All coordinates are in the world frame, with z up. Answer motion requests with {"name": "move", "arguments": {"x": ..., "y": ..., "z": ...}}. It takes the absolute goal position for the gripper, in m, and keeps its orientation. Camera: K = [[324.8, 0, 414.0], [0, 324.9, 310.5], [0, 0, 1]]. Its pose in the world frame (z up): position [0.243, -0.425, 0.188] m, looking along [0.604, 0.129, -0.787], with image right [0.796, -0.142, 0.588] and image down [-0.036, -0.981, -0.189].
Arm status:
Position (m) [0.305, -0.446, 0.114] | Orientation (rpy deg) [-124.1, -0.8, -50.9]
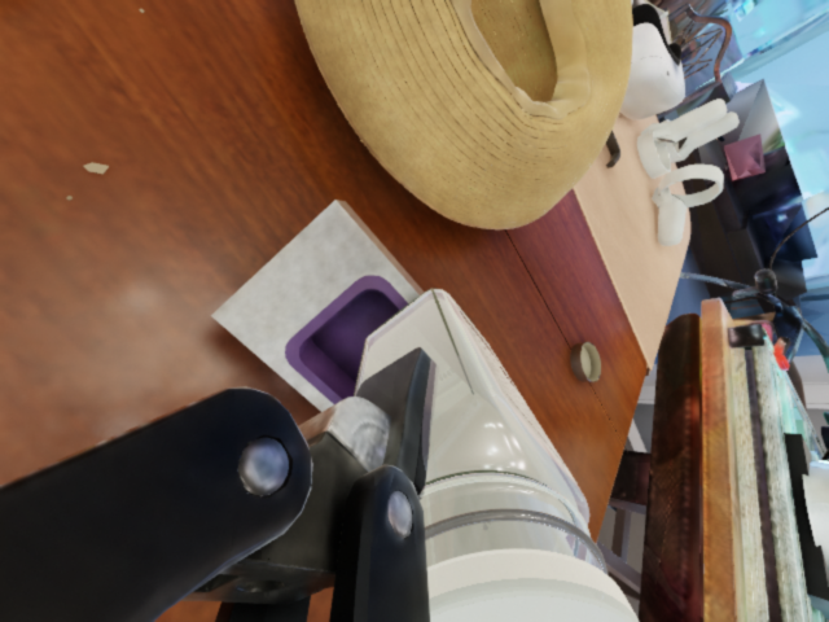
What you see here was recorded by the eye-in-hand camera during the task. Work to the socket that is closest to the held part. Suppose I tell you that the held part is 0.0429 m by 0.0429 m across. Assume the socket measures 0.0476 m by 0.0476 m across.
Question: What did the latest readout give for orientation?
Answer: [-124.1, -0.8, -50.9]

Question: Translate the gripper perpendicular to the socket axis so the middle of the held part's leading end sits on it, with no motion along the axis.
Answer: {"name": "move", "arguments": {"x": 0.284, "y": -0.447, "z": 0.099}}
